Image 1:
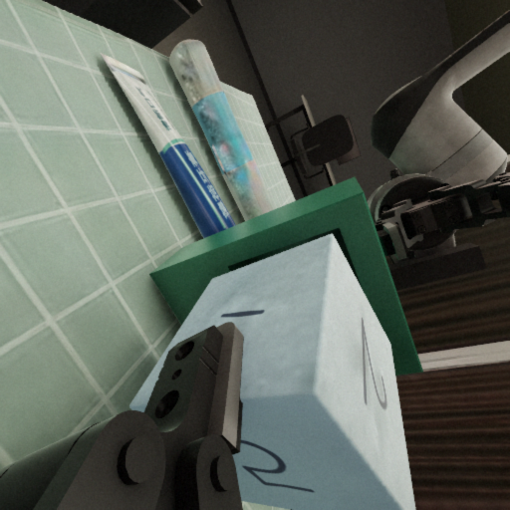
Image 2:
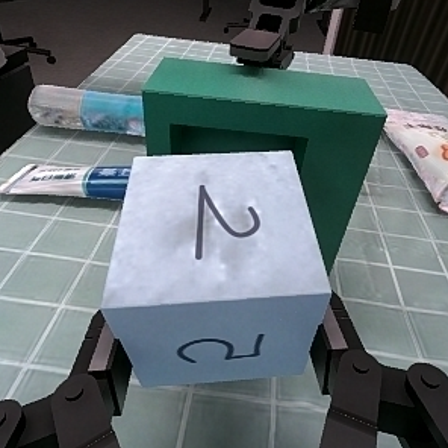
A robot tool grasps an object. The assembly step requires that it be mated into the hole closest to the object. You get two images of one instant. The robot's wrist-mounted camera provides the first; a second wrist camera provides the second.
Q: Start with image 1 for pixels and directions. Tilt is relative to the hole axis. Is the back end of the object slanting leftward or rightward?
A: It slants leftward.
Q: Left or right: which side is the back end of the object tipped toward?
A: Left
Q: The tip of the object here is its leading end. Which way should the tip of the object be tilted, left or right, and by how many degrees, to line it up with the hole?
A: Left, 2 degrees
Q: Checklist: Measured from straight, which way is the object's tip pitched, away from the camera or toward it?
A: The tip is pitched 10° toward the camera.
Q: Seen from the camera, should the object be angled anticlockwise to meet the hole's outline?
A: No
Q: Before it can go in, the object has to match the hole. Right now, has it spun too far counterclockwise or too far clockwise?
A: counterclockwise
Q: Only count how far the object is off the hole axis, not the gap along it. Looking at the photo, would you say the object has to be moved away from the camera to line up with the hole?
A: Yes
